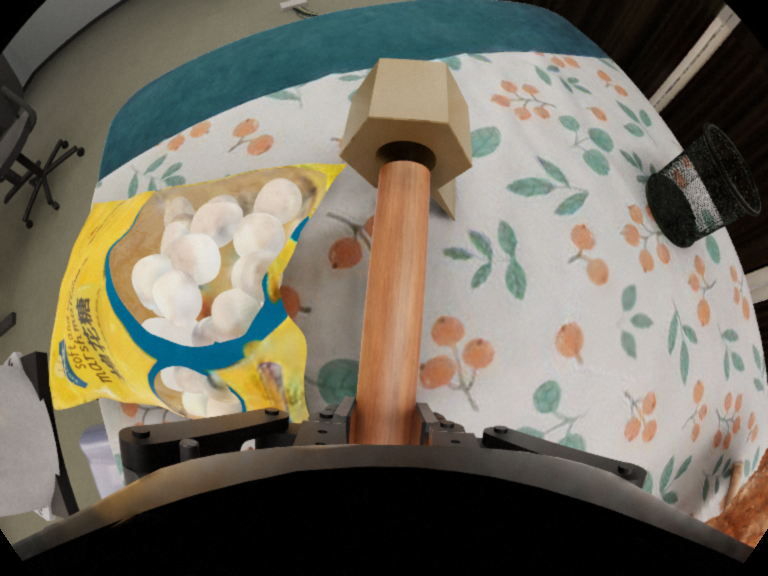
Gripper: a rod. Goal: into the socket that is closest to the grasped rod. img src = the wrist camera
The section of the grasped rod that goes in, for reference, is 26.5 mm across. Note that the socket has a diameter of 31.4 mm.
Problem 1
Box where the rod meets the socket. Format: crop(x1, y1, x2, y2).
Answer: crop(310, 80, 570, 340)
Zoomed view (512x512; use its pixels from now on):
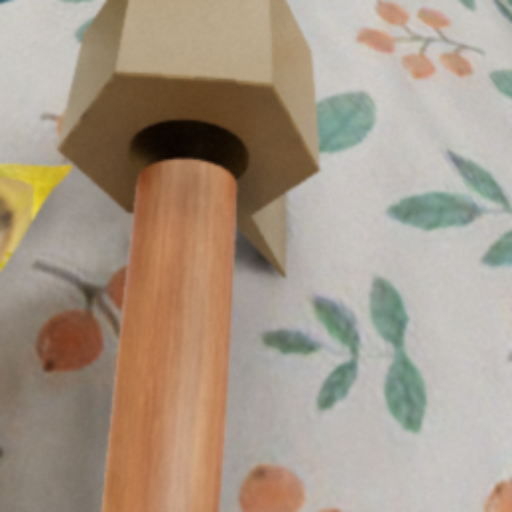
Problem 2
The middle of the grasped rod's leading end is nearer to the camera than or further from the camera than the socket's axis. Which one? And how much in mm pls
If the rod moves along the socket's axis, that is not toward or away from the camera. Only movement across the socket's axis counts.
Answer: 5.4 mm further
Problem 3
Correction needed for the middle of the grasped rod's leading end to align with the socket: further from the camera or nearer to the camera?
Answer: Nearer
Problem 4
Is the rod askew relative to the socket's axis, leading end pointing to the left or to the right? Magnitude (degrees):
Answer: 1° left
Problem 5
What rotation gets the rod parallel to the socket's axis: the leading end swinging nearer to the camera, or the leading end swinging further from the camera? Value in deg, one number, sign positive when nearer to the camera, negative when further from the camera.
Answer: -6
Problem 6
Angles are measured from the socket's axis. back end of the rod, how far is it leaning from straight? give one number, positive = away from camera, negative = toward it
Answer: +6°
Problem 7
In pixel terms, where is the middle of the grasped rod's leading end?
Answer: [187, 183]
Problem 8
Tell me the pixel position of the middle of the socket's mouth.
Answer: [188, 158]
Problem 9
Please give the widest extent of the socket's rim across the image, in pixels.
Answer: 122
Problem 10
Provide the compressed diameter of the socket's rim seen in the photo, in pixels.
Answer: 72
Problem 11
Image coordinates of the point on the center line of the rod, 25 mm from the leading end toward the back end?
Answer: [181, 270]
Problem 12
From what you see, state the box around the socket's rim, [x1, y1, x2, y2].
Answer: [127, 119, 249, 192]
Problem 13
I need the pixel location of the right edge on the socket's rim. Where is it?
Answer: [249, 164]
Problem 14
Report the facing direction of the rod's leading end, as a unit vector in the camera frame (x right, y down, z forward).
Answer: [0.08, -0.99, 0.13]
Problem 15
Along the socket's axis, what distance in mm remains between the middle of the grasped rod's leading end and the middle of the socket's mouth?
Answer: 4.3 mm
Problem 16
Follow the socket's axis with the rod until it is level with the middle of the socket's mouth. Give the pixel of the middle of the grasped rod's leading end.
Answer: [188, 170]
